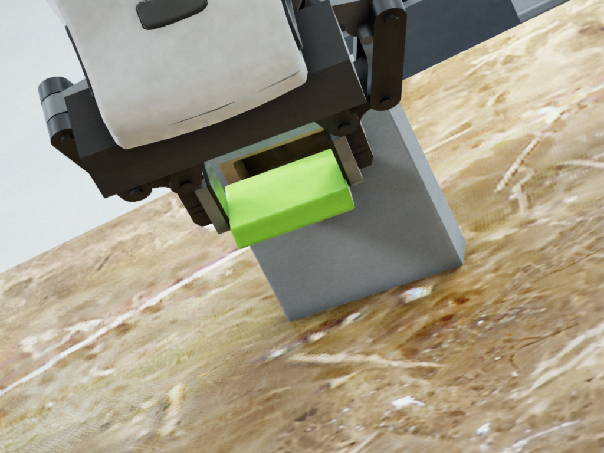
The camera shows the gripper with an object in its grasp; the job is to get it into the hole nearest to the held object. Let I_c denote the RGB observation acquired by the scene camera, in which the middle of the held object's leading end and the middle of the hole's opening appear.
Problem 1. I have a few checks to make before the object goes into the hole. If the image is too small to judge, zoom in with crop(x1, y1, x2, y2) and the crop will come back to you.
crop(210, 60, 430, 280)
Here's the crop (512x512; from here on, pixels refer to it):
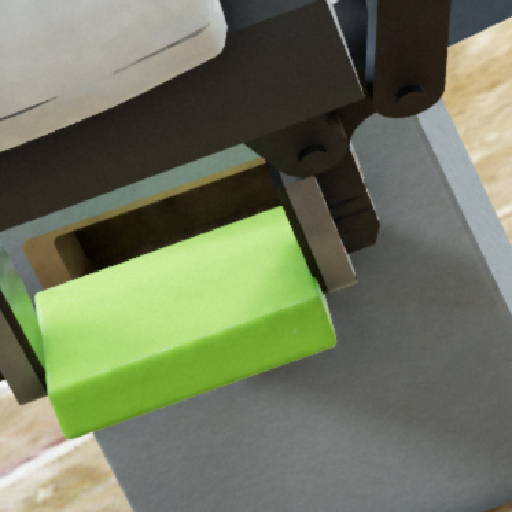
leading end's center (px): (172, 270)
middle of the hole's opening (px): (194, 221)
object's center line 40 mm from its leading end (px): (187, 352)
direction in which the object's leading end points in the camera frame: [-0.07, -0.36, 0.93]
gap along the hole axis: 12 mm
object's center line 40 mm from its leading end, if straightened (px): (140, 382)
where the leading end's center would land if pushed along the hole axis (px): (181, 239)
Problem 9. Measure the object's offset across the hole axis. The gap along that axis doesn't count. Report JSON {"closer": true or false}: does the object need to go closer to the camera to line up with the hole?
{"closer": true}
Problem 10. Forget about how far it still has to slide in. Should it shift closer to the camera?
Yes
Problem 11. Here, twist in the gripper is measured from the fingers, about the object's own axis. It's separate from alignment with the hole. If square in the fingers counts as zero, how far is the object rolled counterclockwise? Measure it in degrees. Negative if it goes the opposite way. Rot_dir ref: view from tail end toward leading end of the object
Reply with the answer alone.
0
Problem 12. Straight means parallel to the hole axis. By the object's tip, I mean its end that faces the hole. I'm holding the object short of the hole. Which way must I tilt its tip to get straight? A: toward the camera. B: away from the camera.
A
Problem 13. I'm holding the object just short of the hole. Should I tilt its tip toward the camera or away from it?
Toward the camera.
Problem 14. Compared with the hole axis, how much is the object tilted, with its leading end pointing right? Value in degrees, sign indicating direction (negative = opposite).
-9
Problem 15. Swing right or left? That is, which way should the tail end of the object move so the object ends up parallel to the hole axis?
left
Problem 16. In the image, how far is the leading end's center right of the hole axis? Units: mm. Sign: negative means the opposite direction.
-1
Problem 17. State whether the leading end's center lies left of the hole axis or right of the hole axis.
left
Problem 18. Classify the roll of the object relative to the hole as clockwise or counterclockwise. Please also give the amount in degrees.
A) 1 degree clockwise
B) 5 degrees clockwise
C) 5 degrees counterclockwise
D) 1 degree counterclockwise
B
